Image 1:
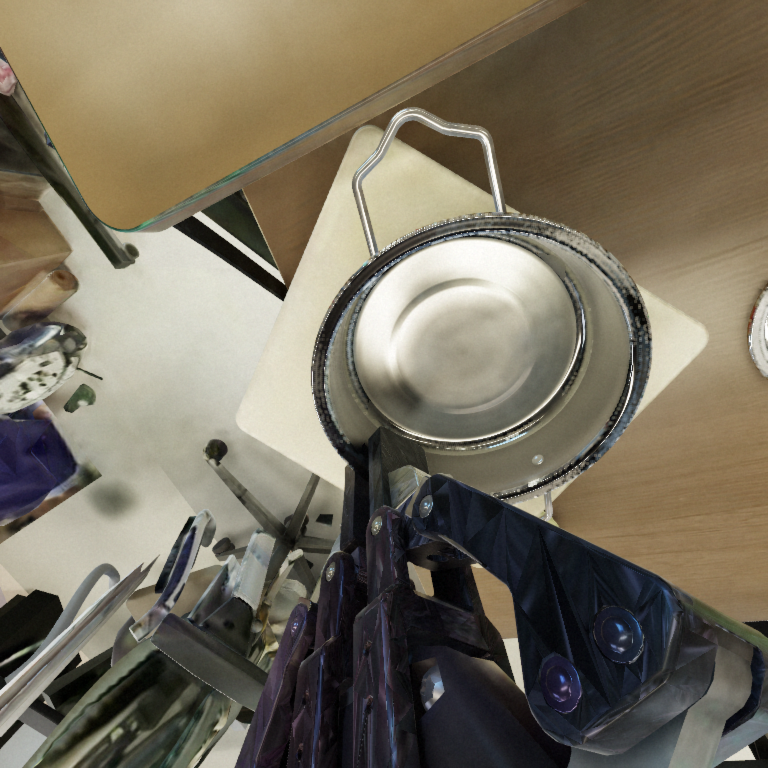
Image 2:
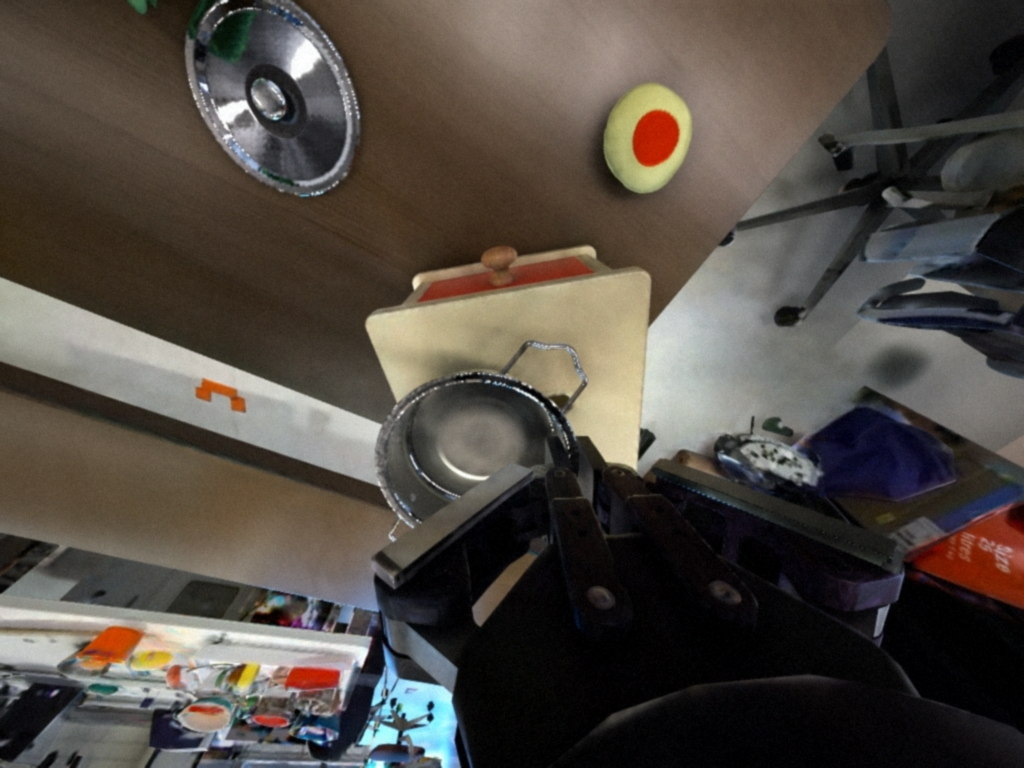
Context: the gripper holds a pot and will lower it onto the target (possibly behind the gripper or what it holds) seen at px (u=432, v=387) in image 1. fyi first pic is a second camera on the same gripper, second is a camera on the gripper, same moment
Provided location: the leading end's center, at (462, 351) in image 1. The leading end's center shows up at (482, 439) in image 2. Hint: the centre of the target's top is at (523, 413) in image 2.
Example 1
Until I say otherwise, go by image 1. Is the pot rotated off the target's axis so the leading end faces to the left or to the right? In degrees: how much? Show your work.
Leading end at (462, 351)
20 mm back along its center line: (470, 377)
If it were straight, that would be at (460, 369)
The difference has a component of 11.9 px to the right
At about 3.19 px/mm, that's 11.9 / 3.19 = 3.7 mm
Its rear end leans asin(3.7 / 20) = 11° that way, so its leading end points to the left
Answer: left, 11 degrees
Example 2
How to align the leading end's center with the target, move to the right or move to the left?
left
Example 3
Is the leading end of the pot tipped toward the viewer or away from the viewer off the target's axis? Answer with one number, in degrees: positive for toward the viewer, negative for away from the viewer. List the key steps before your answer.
Leading end at (462, 351)
20 mm back along its center line: (470, 377)
If it were straight, that would be at (460, 369)
The difference has a component of 6.2 px away from the viewer
At about 2.96 px/mm, that's 6.2 / 2.96 = 2.1 mm
Its rear end leans asin(2.1 / 20) = 6° that way, so its leading end points toward the viewer
Answer: 6
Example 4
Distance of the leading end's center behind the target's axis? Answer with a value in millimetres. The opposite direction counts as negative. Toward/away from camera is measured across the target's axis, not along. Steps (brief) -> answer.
Image 1: leading end at (462, 351), target at (432, 387)
Image 2: leading end at (482, 439), target at (523, 413)
Let g be the gap along the axis, d the offset away from image 1's camera, and s the offset to the right in image 1
s ≈ 8.8 mm
In image 1 it looks -15.4 mm out along the axis: 0.38 g + 0.92 d - 0.06 s = -15.4
In image 2 it looks 12.6 mm out along the axis: 0.6 g - 0.33 d - 0.73 s = 12.6
Solving: g = 18.6 mm, d = -23.8 mm
Answer: -23.8
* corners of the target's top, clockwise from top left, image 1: (359, 114), (721, 332), (481, 574), (230, 425)
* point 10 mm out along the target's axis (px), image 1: (429, 396)
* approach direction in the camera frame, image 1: [0.21, -0.36, 0.91]
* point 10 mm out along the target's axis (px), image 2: (524, 423)
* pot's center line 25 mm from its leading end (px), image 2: (478, 464)
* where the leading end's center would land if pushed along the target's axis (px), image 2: (483, 420)
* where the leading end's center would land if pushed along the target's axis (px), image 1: (463, 338)
